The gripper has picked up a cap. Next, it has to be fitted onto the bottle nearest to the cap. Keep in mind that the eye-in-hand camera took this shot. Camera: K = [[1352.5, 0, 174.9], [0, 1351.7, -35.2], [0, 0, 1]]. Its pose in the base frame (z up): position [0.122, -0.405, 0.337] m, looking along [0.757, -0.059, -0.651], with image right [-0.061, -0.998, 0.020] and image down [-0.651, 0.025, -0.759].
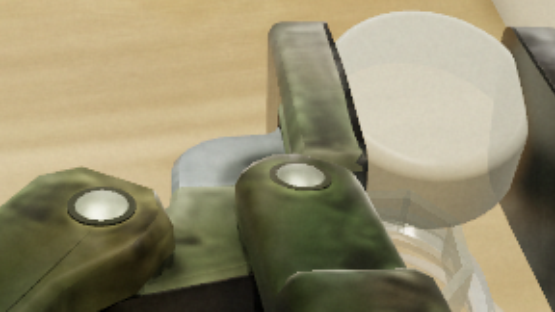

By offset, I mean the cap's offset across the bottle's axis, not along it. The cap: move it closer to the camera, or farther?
Closer
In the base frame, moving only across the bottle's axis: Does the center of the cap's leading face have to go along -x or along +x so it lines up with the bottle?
-x
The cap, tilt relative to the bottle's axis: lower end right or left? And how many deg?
1.4 degrees left
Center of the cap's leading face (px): (413, 141)
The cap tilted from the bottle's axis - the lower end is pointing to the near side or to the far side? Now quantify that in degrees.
5.1 degrees to the far side
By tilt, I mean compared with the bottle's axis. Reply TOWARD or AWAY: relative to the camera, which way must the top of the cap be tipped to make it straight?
AWAY
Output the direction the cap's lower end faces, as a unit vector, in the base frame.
[0.09, -0.01, -1.00]
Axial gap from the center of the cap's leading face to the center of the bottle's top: 14 mm
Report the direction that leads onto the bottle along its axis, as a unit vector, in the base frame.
[0.00, 0.00, -1.00]
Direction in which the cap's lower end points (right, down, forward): [-0.02, 0.70, 0.72]
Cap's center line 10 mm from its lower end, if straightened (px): (425, 85)
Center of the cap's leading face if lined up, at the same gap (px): (408, 176)
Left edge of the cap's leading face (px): (313, 118)
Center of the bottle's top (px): (394, 247)
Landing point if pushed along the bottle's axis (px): (399, 213)
